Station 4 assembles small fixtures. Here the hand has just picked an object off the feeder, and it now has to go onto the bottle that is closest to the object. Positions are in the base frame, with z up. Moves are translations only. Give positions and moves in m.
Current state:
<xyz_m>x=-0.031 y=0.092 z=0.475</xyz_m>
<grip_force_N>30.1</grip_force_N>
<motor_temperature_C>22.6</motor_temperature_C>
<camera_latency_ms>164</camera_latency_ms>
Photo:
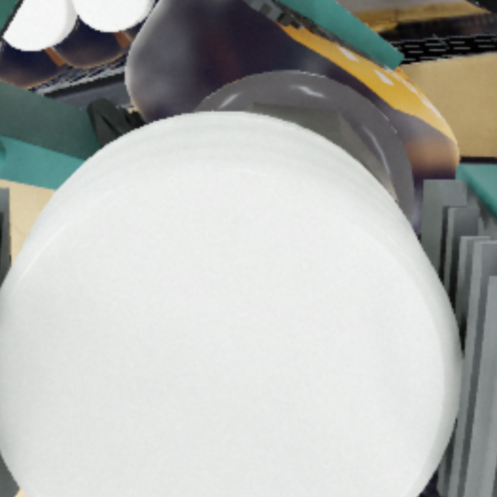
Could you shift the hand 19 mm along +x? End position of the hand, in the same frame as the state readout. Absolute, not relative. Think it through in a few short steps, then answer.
Now at x=-0.031 y=0.092 z=0.475
Move by x=0.019 y=0.000 z=0.000
x: -0.031 + 0.019 = -0.012
y: 0.092 + 0.000 = 0.092
z: 0.475 + 0.000 = 0.475
Answer: x=-0.012 y=0.092 z=0.475

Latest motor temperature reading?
22.6 C
